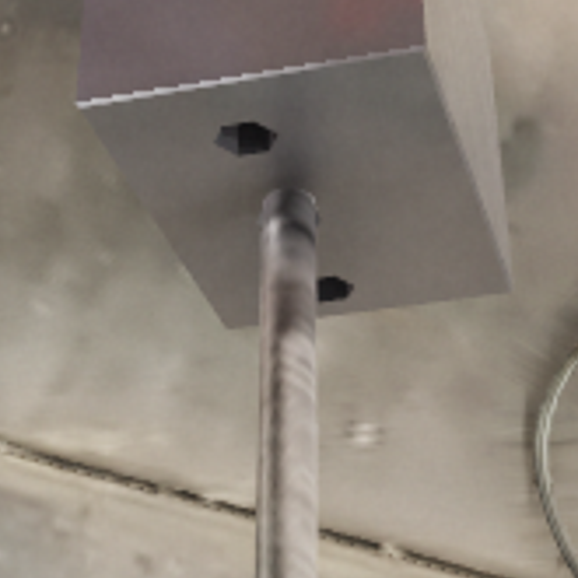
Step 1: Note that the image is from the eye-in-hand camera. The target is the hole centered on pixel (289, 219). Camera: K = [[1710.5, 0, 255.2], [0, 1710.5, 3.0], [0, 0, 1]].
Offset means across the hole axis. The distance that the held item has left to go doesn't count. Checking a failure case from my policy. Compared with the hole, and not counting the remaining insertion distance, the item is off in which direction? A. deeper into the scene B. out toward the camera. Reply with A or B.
B

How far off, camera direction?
8 mm too close to the camera.

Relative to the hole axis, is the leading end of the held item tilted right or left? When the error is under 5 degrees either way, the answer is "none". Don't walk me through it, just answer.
none

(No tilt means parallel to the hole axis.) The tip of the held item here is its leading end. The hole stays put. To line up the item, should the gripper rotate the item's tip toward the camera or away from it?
Rotate the tip 4.9° toward the camera.

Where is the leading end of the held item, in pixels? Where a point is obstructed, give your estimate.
(289, 203)

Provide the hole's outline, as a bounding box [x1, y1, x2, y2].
[257, 203, 320, 234]

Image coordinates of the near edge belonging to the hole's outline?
(288, 203)

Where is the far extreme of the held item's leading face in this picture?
(289, 218)

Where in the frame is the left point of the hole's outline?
(257, 219)

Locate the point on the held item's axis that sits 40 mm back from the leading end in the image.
(286, 495)

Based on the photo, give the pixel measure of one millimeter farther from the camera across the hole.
3.8

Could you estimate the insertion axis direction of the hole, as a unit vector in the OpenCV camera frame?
[0.00, -0.80, 0.61]

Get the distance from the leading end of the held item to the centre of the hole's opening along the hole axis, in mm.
2 mm

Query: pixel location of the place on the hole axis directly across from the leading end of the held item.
(289, 233)

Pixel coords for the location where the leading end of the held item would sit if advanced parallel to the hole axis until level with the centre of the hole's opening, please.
(289, 189)
